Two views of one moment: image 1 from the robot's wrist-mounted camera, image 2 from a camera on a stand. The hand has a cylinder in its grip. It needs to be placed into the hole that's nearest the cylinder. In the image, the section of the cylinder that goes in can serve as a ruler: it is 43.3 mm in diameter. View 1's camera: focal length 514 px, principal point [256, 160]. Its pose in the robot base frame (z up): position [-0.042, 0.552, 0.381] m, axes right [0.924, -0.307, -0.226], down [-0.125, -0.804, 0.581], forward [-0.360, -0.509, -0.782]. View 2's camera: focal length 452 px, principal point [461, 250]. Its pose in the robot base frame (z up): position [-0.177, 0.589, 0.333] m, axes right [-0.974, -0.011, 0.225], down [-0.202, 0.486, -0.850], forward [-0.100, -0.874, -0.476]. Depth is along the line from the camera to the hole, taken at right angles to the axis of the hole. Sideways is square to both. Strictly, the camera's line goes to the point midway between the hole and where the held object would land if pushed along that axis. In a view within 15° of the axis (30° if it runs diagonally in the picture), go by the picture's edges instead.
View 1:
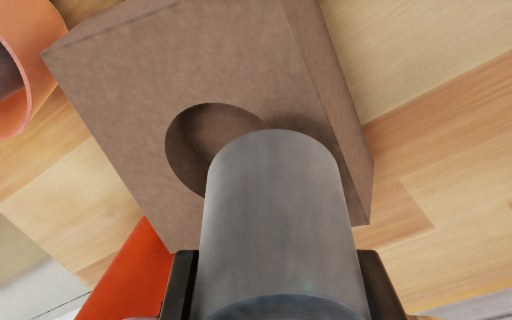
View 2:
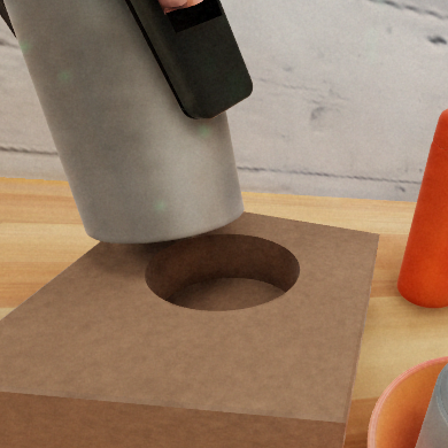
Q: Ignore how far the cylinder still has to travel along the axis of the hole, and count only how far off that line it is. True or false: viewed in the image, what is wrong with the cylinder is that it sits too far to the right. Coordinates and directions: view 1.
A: True

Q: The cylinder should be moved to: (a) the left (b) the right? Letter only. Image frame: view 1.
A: a

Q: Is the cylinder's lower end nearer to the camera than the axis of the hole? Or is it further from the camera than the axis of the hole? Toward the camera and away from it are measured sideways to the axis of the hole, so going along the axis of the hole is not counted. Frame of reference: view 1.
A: nearer

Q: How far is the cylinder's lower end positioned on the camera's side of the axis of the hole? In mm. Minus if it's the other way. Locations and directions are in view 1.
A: 8

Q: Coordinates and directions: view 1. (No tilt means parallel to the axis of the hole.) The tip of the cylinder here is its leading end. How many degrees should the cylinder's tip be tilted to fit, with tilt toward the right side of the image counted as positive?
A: 13°

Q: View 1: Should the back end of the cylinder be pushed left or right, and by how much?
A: Left, 13°
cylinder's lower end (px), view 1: [273, 182]
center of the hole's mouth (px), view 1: [224, 157]
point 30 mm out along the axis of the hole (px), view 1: [197, 214]
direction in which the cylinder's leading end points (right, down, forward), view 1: [-0.01, -0.61, 0.79]
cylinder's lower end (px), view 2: [171, 218]
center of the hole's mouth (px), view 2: [227, 268]
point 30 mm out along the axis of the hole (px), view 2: [225, 183]
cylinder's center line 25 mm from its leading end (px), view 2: [150, 139]
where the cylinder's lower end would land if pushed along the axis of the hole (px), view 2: [173, 249]
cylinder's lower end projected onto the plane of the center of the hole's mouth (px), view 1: [279, 161]

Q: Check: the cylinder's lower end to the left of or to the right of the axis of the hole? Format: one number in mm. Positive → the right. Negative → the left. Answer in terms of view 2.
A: -15

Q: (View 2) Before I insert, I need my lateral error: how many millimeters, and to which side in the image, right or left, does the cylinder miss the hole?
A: 15 mm, left

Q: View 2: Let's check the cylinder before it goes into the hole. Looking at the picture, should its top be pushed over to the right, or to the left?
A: Right

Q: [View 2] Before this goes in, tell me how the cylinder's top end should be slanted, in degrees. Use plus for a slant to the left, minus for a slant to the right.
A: -8°
